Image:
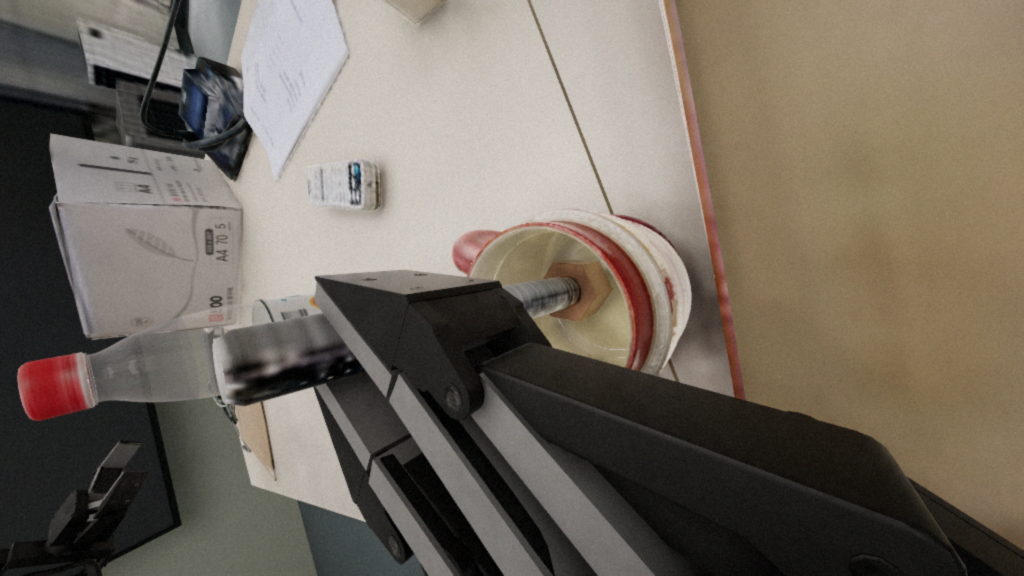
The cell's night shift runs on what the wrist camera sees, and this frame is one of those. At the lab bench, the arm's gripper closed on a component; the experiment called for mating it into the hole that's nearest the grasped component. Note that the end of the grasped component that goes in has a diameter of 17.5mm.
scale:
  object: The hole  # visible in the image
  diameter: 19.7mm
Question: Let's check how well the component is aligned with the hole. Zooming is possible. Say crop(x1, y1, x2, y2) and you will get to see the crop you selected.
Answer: crop(500, 250, 600, 350)
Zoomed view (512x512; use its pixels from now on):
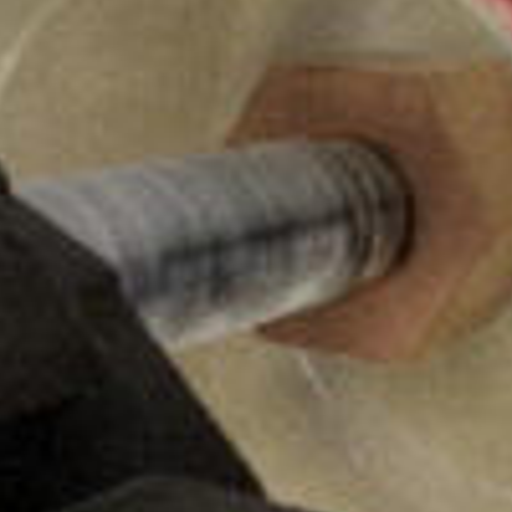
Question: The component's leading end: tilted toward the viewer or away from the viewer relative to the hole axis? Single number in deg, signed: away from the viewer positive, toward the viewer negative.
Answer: -2
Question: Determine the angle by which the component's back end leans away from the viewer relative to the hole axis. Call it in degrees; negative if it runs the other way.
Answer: 2
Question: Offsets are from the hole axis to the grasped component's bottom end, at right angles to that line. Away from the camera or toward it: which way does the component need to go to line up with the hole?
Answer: away
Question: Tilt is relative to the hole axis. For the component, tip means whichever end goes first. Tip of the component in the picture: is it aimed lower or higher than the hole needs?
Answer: lower
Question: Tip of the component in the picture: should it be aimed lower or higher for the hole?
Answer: higher
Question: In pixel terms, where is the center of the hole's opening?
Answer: (334, 214)
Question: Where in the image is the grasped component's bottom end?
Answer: (347, 210)
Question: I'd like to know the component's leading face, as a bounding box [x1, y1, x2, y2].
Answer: [288, 141, 410, 278]
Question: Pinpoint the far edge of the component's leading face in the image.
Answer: (291, 228)
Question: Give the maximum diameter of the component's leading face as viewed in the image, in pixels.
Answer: 138
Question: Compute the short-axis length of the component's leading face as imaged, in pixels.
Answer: 120
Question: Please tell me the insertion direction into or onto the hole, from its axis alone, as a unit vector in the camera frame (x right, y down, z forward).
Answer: [0.60, -0.13, 0.79]
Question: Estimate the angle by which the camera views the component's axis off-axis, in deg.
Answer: 30
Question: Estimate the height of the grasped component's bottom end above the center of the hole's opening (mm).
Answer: 1
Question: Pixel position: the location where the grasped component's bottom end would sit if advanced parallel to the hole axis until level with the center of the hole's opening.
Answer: (351, 209)
